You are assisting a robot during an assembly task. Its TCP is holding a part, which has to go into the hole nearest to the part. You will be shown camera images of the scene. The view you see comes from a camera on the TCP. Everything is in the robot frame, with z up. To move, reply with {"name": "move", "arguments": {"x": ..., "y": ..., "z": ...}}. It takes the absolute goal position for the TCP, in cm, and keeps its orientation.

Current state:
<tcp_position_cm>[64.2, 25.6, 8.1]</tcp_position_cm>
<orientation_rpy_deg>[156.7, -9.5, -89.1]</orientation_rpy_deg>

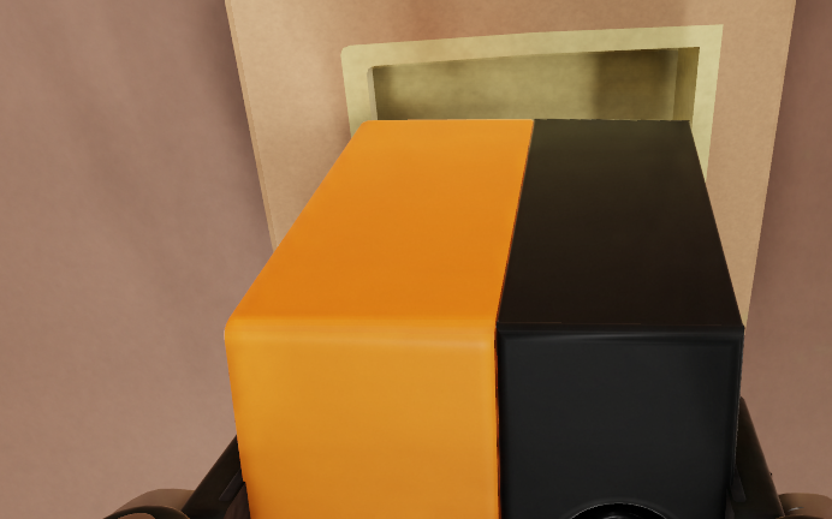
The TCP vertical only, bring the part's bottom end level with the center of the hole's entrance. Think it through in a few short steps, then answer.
Now at [64.2, 25.6, 8.1]
Move by [0.0, 0.0, -1.4]
x: 64.2 + 0.0 = 64.2
y: 25.6 + 0.0 = 25.6
z: 8.1 - 1.4 = 6.7
Answer: {"name": "move", "arguments": {"x": 64.2, "y": 25.6, "z": 6.7}}
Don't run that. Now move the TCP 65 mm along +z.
{"name": "move", "arguments": {"x": 64.2, "y": 25.6, "z": 14.6}}
